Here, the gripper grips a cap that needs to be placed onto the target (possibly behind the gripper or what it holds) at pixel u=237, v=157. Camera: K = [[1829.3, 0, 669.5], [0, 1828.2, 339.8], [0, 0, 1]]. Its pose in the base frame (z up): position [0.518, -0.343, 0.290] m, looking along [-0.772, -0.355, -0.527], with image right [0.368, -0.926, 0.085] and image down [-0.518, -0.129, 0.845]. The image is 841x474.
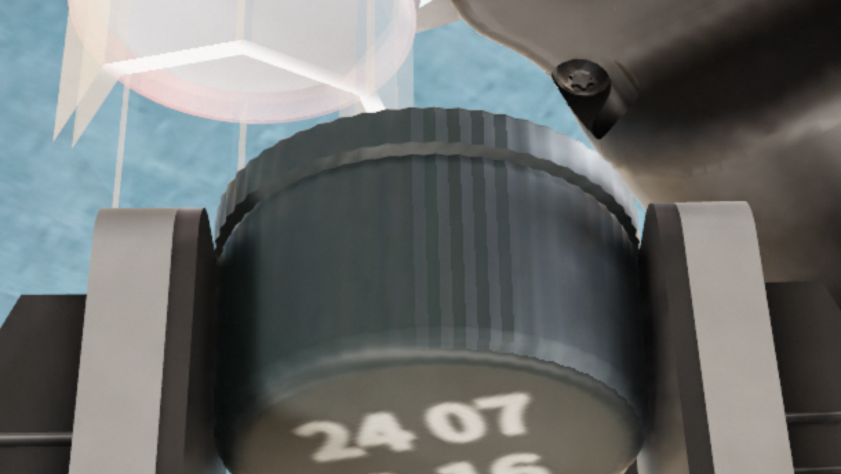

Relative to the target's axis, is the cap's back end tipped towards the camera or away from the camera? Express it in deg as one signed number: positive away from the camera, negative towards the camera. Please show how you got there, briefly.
If it were straight, the cap would be seen about 54° from end-on
It's seen about 57° from end-on
Its back end leans 57 - 54 = 3° away from the camera, so its leading end points towards the camera
Answer: 3
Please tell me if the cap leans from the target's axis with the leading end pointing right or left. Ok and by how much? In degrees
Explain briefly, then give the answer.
Leading end at x=429, y=230
10 mm back along its center line: x=432, y=347
If it were straight, that would be at x=431, y=343
The difference has a component of 1.4 px right
At about 14.03 px/mm, that's 1.4 / 14.03 = 0.1 mm
Its back end leans asin(0.1 / 10) = 1° that way, so its leading end points left
Answer: Left, 1 deg
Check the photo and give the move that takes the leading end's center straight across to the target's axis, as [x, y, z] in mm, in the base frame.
[-1.4, 14.1, 0.0]
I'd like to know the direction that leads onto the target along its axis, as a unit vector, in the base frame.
[0.00, 0.00, -1.00]
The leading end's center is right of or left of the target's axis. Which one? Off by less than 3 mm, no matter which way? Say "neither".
Right
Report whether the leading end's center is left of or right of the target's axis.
Right
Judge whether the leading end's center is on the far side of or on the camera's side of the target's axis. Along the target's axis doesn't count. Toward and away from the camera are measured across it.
Far side
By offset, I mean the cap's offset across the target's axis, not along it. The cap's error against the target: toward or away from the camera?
Away
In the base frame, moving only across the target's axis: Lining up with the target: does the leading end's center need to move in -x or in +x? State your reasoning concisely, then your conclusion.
Move right ≈ -14.1 mm, along [0.21, -0.98, 0.00]
Move away from the camera ≈ -1.6 mm, along [-0.98, -0.21, 0.00]
x: -14.1 × 0.21 + -1.6 × -0.98 = -1.4 mm
Answer: -x
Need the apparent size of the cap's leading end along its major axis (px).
421 px
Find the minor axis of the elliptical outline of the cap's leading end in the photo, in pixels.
228 px
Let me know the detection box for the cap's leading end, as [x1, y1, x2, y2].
[216, 104, 636, 333]
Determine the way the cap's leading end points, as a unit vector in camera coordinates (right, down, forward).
[-0.09, -0.87, 0.48]
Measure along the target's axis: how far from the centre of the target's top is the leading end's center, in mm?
5.0 mm
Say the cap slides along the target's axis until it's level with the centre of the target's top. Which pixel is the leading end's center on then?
x=428, y=176
